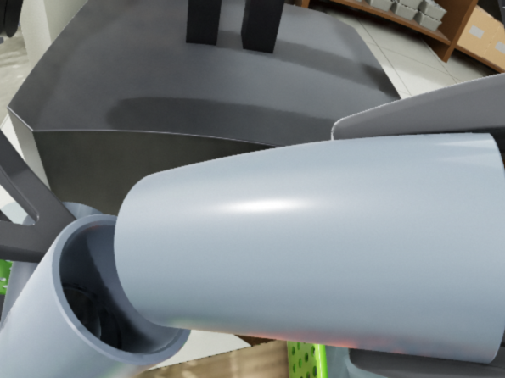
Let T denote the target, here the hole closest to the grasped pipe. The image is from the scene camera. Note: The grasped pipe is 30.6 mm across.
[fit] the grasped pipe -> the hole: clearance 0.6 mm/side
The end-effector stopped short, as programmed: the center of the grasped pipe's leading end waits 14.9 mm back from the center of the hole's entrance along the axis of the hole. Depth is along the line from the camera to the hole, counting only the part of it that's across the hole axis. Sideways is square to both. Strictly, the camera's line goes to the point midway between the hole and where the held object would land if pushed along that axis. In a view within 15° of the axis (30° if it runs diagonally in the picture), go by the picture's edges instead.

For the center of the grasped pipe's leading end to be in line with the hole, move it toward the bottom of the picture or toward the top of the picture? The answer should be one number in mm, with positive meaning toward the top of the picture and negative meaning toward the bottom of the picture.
+0.5

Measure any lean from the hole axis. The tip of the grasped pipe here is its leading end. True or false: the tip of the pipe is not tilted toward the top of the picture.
False

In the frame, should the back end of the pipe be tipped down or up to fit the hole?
up

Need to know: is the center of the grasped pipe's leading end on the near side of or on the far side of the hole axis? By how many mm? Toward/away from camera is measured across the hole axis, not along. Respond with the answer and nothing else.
0.7 mm to the far side

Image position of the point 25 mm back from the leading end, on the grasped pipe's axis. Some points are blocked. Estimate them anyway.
x=292, y=243

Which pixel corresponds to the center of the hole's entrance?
x=129, y=282
